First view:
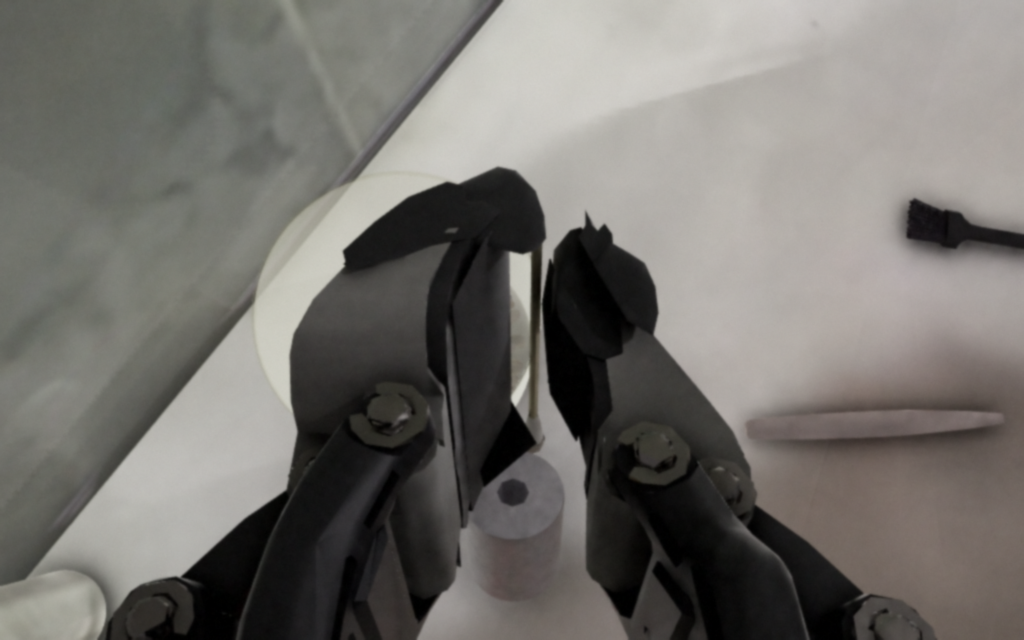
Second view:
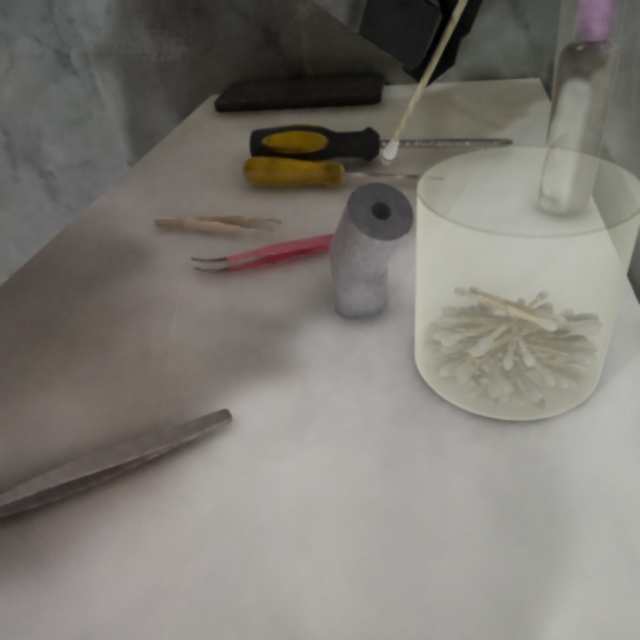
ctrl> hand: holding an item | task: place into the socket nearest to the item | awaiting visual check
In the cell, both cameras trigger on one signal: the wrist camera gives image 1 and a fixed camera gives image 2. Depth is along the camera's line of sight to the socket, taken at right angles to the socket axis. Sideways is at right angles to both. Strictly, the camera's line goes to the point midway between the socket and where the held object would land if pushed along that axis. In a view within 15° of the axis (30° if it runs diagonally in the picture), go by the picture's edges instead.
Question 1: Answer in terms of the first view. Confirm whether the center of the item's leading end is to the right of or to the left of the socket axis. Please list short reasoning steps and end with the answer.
Leading end at [532, 449], socket at [512, 492]
Gap along the axis ≈ 27.4 mm
Pushed straight in, it lands at [531, 508]
Its miss has a component of 18.4 px right
Scale that way ≈ 3.72 px/mm
Offset = 18.4 / 3.72 = 4.9 mm
Final answer: right
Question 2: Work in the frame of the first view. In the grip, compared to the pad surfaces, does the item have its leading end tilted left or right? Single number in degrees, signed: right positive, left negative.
0
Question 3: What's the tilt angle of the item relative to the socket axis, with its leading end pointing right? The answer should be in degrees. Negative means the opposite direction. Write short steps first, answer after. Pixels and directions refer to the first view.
Leading end at [532, 449]
50 mm back along its center line: [536, 294]
If it were straight, that would be at [535, 296]
The difference has a component of 0.7 px right
At about 5.25 px/mm, that's 0.7 / 5.25 = 0.1 mm
Its back end leans asin(0.1 / 50) = 0° that way
Final answer: 0
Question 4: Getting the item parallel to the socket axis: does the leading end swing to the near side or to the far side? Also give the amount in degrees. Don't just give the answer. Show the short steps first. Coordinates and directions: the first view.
If it were straight, the item would be seen about 35° from end-on
It's seen about 36° from end-on
Its back end leans 36 - 35 = 1° to the far side, so its leading end points to the near side
Final answer: 1 degree to the far side
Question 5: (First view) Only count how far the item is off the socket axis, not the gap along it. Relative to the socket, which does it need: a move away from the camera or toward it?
away
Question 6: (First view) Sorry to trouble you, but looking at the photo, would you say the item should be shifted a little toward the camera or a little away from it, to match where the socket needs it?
away
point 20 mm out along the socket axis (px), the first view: [512, 449]
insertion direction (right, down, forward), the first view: [0.01, 0.71, 0.71]
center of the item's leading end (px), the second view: [384, 162]
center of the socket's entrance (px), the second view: [381, 211]
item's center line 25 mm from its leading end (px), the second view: [407, 115]
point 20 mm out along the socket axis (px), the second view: [396, 182]
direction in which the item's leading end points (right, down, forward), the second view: [-0.19, 0.36, 0.91]
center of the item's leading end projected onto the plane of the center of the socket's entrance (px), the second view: [365, 204]
